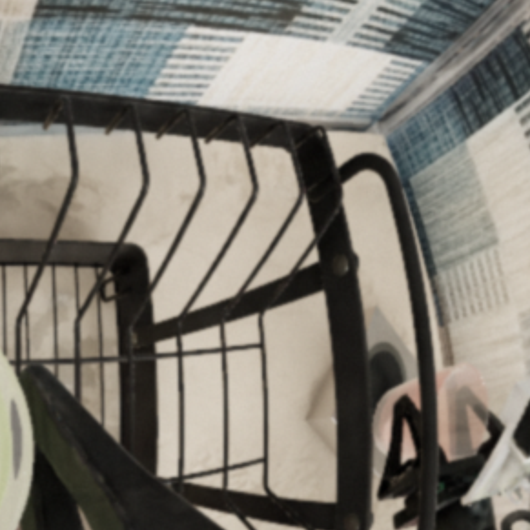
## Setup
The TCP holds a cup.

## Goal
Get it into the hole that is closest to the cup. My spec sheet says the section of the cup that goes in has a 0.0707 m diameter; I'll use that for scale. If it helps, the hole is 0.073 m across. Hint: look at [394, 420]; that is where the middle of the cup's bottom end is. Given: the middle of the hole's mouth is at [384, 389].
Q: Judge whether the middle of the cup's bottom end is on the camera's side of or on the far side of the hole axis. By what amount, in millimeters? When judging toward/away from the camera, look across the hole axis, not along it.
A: Can't tell exactly from this view: somewhere between 11.0 mm to the camera's side and 3.0 mm to the far side. A closer look or another angle would help.
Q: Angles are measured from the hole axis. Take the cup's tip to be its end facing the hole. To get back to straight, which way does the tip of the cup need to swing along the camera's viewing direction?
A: Toward the camera
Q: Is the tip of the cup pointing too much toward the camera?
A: No
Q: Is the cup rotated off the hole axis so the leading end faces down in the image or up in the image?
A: Up
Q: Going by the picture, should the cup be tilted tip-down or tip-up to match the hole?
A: tip-down
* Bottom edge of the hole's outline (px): [383, 427]
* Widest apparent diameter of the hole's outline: 77 px
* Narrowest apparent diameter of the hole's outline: 40 px
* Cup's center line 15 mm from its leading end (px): [404, 420]
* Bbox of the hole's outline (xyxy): [363, 350, 403, 428]
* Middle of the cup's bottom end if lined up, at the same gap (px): [396, 386]
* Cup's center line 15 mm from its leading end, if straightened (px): [406, 419]
